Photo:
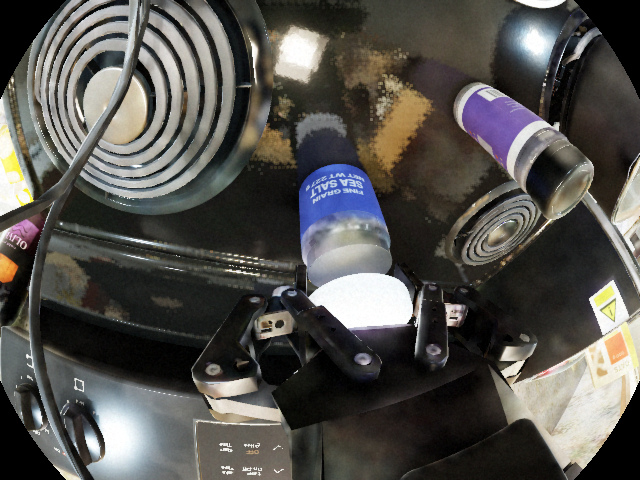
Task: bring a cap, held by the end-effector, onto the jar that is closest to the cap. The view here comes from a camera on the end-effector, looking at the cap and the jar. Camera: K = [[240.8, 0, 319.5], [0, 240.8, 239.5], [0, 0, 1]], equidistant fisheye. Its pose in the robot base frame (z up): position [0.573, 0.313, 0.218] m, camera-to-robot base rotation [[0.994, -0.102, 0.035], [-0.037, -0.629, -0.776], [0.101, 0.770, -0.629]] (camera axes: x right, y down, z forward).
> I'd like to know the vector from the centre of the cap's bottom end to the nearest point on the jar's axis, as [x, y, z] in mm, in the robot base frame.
[0.5, 0.3, 0.0]
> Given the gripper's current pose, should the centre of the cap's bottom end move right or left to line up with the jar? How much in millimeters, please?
right, 0.6 mm
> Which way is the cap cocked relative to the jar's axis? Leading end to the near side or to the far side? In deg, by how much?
far side, 11 deg
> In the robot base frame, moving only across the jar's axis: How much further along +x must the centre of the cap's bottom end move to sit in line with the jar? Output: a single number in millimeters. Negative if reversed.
0.5
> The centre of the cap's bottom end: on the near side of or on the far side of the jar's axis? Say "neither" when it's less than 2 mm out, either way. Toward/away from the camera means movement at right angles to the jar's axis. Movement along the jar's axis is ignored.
neither
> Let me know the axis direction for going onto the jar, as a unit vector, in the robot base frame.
[0.00, 0.00, -1.00]
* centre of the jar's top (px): (350, 271)
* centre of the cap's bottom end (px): (357, 308)
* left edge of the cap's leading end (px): (305, 317)
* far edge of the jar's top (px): (354, 290)
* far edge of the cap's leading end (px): (361, 331)
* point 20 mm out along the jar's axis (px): (356, 298)
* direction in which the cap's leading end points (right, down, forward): [-0.05, -0.64, 0.77]
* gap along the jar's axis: 27.0 mm
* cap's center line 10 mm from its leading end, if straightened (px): (360, 323)
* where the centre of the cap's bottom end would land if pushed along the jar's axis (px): (350, 271)
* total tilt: 11 deg
